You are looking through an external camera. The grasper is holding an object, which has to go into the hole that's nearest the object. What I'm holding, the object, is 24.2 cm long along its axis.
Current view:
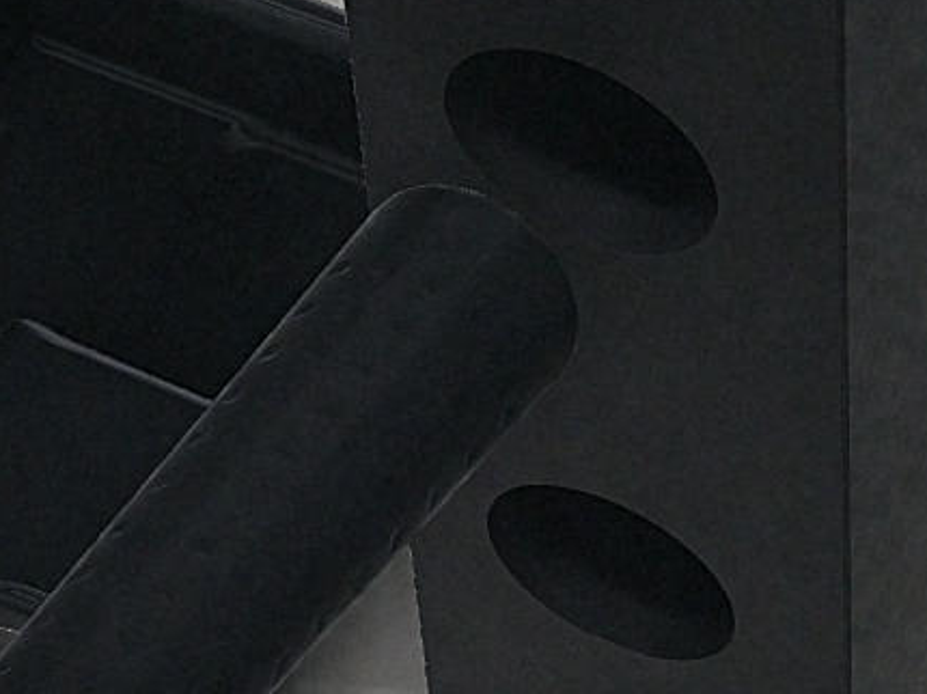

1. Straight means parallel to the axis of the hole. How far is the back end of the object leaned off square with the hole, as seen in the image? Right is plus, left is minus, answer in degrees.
-8°

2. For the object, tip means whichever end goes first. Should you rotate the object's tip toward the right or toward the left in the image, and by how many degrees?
Toward the left, 8°

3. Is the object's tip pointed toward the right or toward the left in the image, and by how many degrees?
Toward the right, 8°

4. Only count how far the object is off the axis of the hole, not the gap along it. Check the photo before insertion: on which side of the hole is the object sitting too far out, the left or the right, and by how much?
The left, 2.1 mm

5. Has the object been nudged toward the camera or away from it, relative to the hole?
Away from it

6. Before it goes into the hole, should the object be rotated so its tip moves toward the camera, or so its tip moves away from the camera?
It should be rotated so its tip moves toward the camera.
